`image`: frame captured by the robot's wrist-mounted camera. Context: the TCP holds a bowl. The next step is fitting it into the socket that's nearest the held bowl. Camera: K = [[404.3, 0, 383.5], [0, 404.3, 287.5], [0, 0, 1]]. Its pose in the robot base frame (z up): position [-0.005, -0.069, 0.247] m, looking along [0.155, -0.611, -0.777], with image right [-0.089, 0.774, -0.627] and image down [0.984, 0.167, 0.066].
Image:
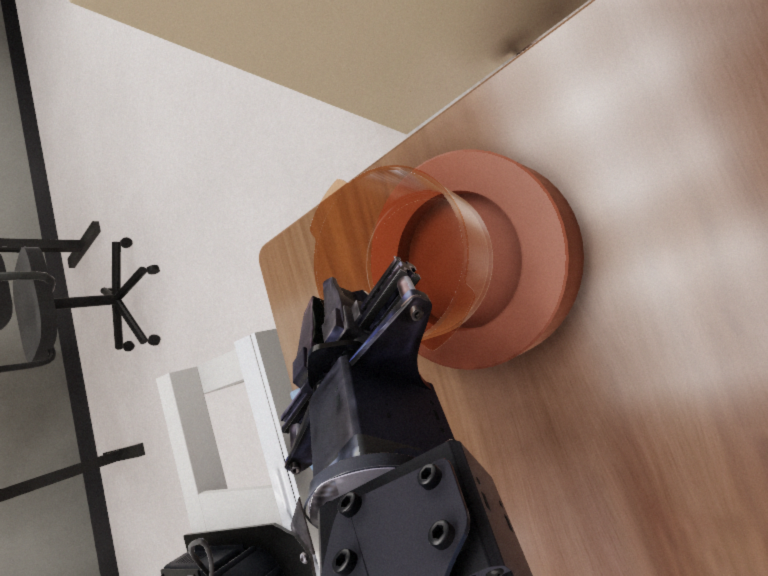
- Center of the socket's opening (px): [452, 261]
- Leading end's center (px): [422, 263]
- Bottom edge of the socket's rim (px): [454, 331]
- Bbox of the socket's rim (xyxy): [397, 190, 521, 331]
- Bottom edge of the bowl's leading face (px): [421, 336]
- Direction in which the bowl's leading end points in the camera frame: [0.56, 0.01, 0.83]
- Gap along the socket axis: 32 mm
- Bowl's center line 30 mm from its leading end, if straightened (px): [388, 264]
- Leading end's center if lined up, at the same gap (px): [423, 262]
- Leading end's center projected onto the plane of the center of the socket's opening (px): [451, 262]

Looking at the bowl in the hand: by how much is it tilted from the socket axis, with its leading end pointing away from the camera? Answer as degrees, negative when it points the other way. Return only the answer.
+5

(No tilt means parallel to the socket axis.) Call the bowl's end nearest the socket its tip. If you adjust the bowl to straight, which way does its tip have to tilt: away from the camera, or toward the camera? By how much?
Toward the camera, 5 degrees

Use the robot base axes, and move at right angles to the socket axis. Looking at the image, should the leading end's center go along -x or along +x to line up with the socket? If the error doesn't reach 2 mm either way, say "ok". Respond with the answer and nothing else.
ok

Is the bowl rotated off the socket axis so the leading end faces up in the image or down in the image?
Down

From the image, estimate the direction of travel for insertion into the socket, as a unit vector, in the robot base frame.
[0.00, 0.00, -1.00]

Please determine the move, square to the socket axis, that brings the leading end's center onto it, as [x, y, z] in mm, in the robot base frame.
[-0.3, 0.5, 0.0]

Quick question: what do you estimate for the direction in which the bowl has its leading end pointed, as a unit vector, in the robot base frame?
[0.09, -0.07, -0.99]

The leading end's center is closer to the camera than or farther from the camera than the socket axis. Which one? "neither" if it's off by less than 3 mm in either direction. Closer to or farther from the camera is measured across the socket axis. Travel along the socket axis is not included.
neither
